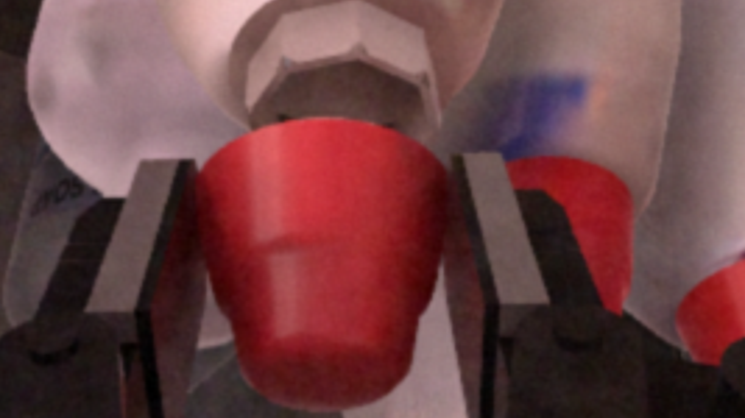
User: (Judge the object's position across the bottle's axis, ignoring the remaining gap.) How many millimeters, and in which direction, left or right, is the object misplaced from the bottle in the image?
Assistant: 3.3 mm, left
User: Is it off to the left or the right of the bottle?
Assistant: left
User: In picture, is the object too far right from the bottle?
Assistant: No
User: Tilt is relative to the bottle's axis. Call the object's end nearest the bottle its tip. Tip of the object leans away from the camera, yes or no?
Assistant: No
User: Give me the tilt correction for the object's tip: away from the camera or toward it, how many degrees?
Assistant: Away from the camera, 7°
